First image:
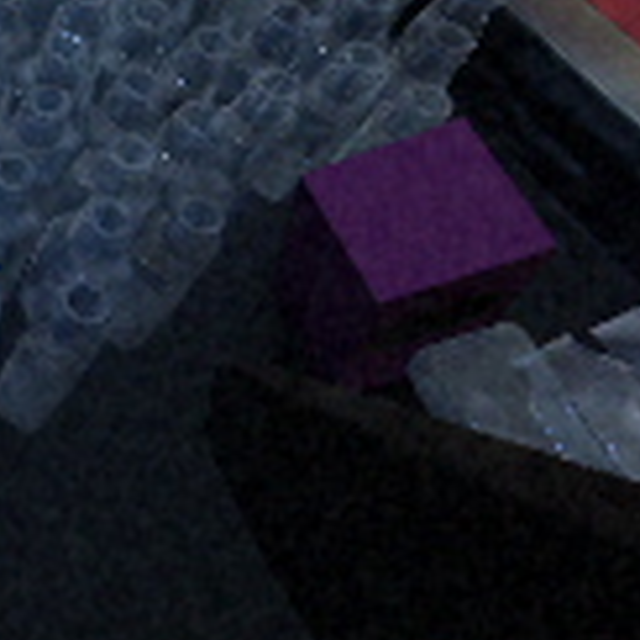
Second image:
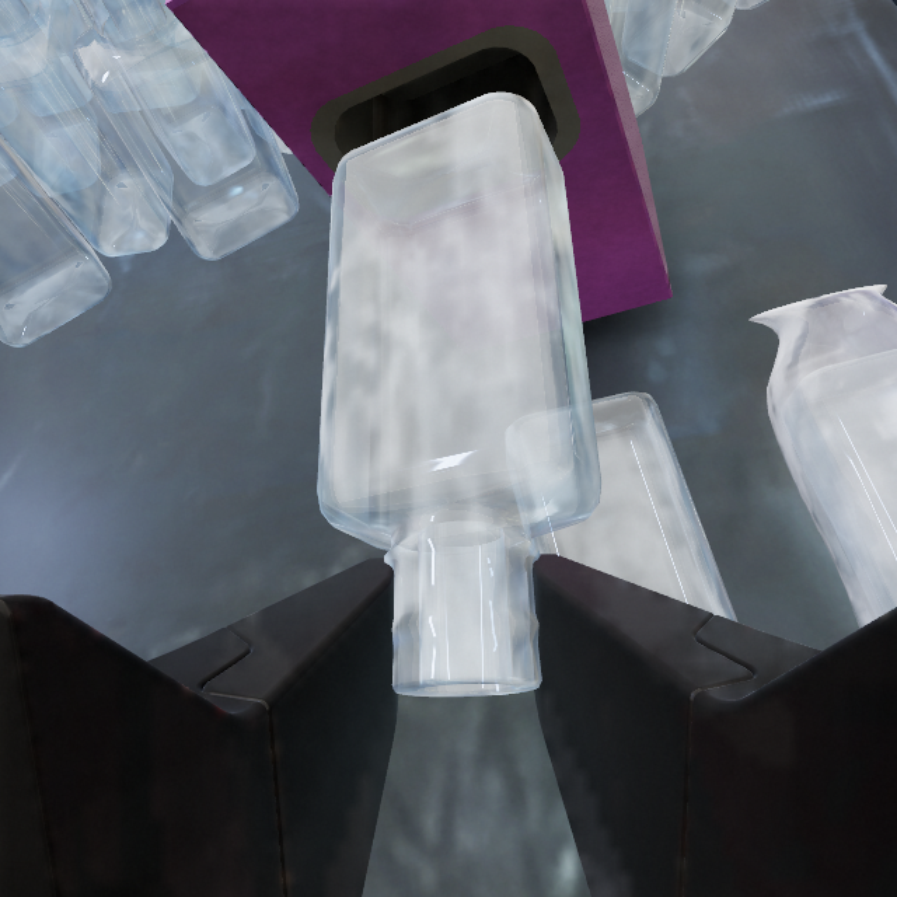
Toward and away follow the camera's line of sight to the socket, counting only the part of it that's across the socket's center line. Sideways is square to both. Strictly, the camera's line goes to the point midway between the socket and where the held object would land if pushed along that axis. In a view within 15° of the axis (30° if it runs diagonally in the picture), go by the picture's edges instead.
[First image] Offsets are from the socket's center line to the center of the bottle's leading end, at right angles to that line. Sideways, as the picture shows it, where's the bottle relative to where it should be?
Too far right
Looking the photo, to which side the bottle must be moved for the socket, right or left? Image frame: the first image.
Left
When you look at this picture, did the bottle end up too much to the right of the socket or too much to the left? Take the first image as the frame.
right
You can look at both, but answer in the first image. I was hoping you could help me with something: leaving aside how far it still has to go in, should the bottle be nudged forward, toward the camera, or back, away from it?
back
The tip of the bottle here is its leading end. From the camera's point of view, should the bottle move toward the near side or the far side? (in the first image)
Toward the far side.
